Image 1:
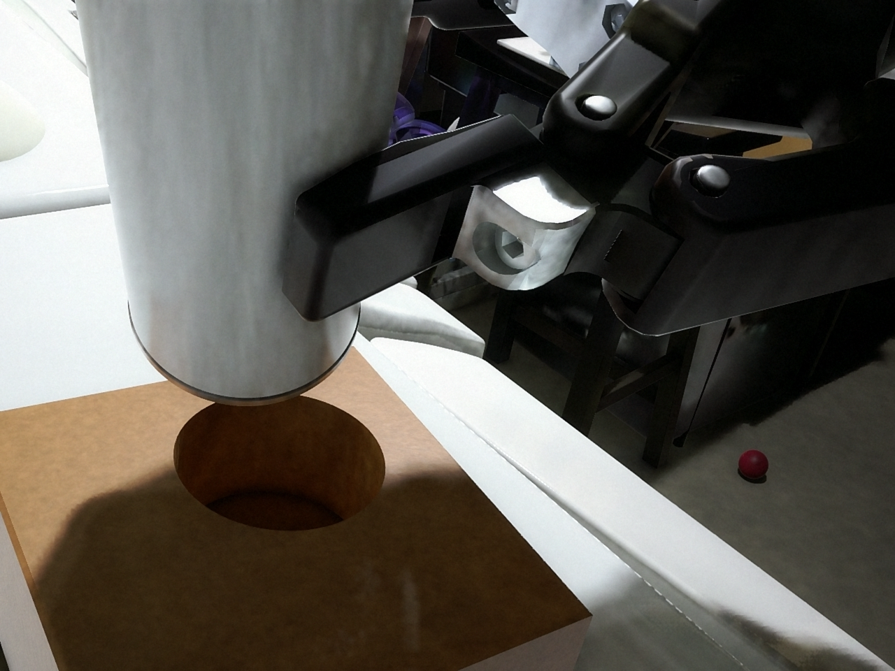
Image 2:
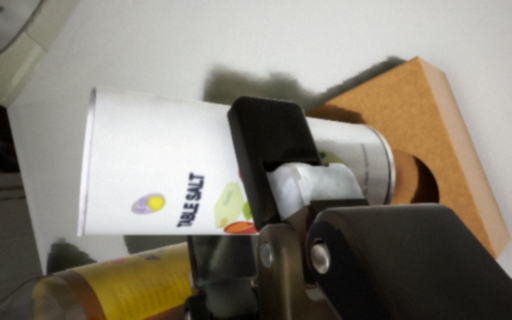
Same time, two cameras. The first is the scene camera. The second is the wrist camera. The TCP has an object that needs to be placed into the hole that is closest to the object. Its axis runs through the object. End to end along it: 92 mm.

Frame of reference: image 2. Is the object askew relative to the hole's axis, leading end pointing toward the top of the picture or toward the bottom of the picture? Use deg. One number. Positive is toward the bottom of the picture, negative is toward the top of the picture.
11

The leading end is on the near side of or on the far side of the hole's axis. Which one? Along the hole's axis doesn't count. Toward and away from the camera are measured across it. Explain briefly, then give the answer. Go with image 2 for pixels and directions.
Image 2: leading end at [354, 179], hole at [387, 196]
Image 1: leading end at [246, 304], hole at [281, 455]
Let g be the gap along the axis, d the offset away from image 2's camera, and s the offset downward in image 2
s ≈ -9.0 mm
In image 2 it looks 9.6 mm out along the axis: 0.36 g + 0.93 d + 0.06 s = 9.6
In image 1 it looks 26.3 mm out along the axis: 0.77 g - 0.59 d + 0.24 s = 26.3
Solving: g = 34.9 mm, d = -2.6 mm
Answer: Near side

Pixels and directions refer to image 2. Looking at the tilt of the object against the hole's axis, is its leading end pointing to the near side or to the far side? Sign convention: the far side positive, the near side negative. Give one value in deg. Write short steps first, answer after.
Leading end at [354, 179]
50 mm back along its center line: [227, 168]
If it were straight, that would be at [273, 189]
The difference has a component of 53.3 px to the far side
At about 2.62 px/mm, that's 53.3 / 2.62 = 20.3 mm
Its rear end leans asin(20.3 / 50) = 24° that way, so its leading end points to the near side
Answer: -24
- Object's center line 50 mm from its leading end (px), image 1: [242, 109]
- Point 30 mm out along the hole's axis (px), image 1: [296, 329]
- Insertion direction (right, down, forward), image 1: [-0.18, 0.84, 0.52]
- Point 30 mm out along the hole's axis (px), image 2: [358, 203]
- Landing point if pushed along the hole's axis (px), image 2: [388, 175]
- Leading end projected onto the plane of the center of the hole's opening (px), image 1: [233, 453]

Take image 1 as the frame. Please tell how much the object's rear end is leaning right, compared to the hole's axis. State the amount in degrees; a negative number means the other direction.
-2

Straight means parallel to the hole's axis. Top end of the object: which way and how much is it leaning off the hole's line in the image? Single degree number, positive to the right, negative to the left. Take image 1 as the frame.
-2°

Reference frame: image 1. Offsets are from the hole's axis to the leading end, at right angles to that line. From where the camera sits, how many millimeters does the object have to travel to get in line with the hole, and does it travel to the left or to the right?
9.3 mm, to the right
